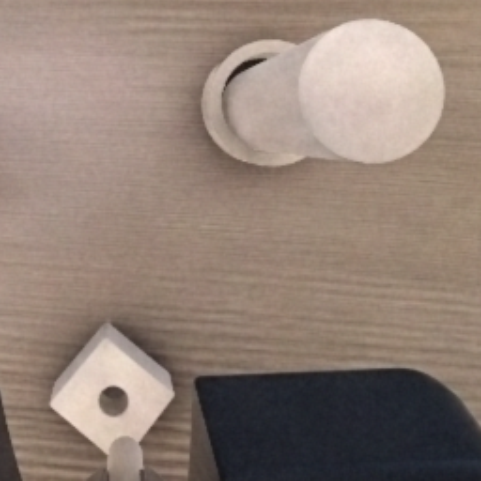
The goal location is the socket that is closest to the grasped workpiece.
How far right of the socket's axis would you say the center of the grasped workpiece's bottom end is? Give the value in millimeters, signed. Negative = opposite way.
3
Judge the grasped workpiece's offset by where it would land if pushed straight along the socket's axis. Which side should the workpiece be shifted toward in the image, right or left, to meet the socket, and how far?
Left, 3 mm
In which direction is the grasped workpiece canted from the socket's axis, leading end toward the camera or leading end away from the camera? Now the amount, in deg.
8.7° away
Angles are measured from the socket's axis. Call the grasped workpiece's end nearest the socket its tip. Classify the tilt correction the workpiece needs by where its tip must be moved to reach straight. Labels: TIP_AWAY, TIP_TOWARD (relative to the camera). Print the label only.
TIP_TOWARD
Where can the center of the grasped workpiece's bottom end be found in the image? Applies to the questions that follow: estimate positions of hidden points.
(125, 454)
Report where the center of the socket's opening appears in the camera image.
(113, 401)
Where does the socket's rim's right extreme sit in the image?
(128, 401)
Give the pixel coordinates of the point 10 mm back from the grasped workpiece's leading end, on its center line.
(125, 468)
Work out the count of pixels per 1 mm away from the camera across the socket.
3.2
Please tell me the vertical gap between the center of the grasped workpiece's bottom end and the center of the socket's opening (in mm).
33
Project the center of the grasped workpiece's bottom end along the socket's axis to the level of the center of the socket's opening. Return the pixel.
(123, 399)
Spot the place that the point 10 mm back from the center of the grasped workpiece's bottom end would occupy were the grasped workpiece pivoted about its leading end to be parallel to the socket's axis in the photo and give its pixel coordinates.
(125, 475)
